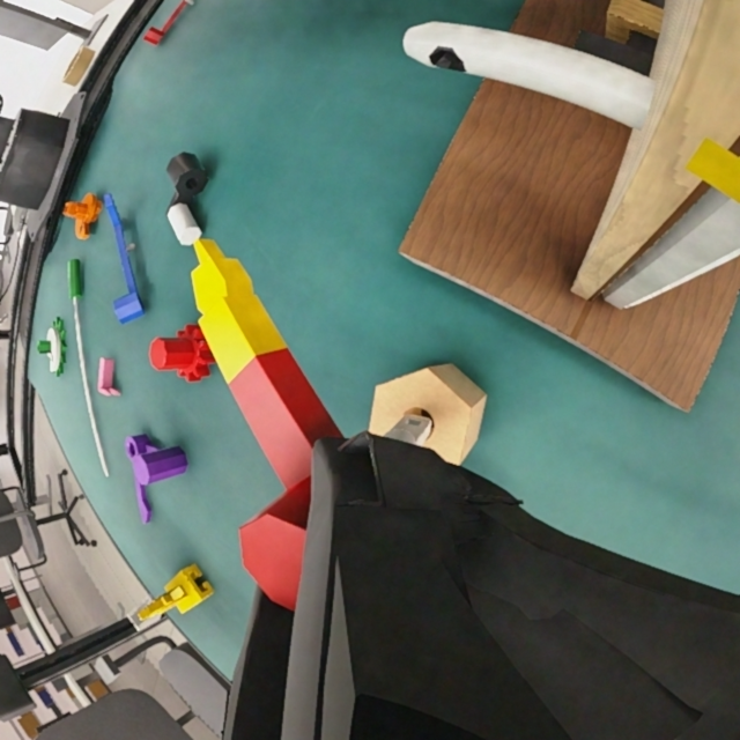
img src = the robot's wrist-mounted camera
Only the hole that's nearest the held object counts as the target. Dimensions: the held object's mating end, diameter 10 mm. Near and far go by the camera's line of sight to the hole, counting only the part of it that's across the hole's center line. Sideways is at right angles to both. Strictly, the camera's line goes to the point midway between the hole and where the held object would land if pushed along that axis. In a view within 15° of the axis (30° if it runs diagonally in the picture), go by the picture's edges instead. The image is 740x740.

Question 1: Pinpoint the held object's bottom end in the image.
x=420, y=419
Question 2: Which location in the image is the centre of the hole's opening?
x=416, y=425
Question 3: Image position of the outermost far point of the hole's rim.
x=402, y=433
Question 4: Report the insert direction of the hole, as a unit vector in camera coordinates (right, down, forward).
[0.42, -0.05, 0.91]
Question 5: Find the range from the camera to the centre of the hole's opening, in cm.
11.9 cm
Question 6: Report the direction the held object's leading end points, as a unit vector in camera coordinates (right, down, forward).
[0.37, -0.19, 0.91]
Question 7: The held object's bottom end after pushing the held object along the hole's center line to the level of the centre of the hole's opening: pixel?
x=421, y=418
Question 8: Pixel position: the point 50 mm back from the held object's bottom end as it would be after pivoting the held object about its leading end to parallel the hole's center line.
x=342, y=463
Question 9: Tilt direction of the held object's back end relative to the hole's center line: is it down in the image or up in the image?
Down
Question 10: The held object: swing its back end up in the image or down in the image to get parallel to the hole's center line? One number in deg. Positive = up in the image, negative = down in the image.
8
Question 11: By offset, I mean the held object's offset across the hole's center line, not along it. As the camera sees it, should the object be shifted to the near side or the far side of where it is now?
the far side
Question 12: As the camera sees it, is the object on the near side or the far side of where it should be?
the near side
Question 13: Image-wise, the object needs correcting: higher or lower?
Lower
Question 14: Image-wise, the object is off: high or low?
High
